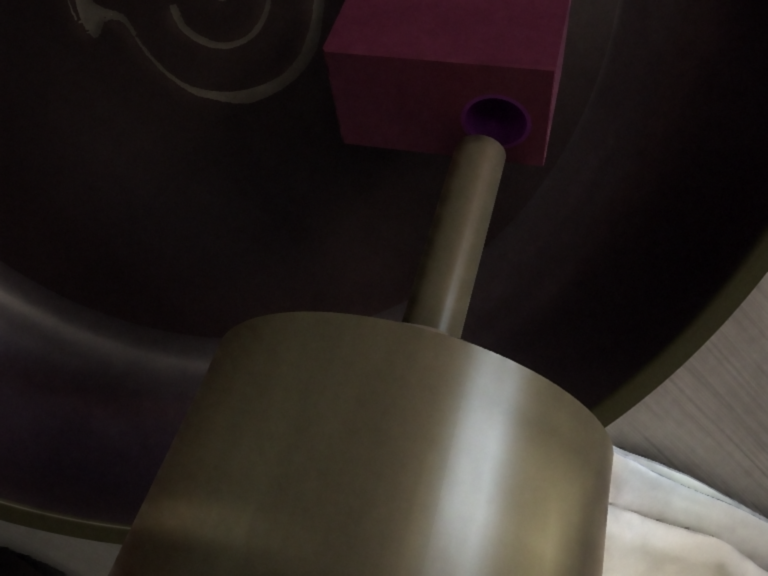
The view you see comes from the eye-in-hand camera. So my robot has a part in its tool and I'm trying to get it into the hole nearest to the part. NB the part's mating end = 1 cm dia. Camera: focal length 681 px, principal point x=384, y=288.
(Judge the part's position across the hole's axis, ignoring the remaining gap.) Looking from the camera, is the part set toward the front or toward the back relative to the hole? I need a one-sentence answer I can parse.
It is set toward the back.
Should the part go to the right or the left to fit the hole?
It should go to the right.
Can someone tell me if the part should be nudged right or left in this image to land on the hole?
It should be nudged right.
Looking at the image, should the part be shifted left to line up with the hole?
No
